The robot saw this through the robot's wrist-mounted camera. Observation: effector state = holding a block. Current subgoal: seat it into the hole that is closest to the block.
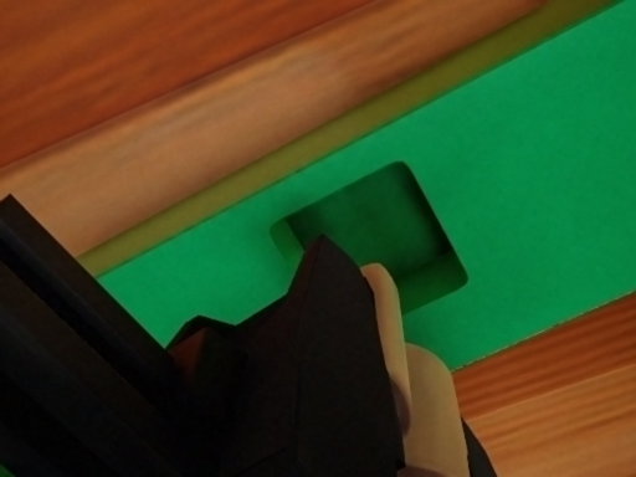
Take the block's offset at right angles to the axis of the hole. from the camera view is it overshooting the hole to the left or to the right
to the left
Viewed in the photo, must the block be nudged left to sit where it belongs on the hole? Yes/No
No
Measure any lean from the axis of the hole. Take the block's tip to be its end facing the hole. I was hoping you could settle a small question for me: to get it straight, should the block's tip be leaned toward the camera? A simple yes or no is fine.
No
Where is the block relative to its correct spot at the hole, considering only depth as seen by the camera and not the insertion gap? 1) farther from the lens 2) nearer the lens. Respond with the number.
1
